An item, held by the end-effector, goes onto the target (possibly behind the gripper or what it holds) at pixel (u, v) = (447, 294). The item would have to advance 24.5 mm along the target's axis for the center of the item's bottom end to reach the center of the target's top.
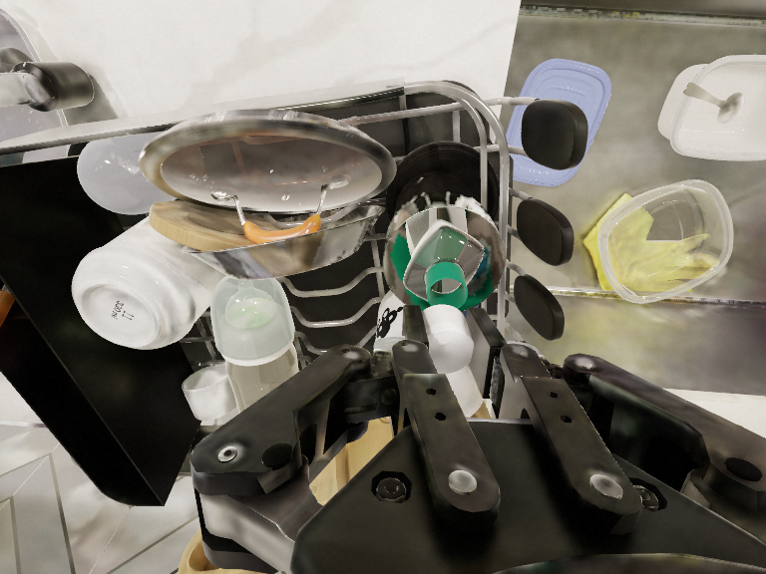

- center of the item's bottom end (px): [439, 326]
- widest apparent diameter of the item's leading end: 53 px
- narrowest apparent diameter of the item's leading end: 43 px
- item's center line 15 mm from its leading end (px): [445, 348]
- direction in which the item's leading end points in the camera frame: [-0.02, -0.49, 0.87]
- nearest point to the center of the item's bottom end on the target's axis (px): [451, 324]
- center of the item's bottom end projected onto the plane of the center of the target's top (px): [436, 297]
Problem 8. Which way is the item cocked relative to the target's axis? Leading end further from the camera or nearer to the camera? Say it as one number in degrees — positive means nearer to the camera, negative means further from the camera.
-1
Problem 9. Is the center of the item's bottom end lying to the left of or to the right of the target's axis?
left
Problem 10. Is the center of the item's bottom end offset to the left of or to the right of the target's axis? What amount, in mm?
left, 5 mm
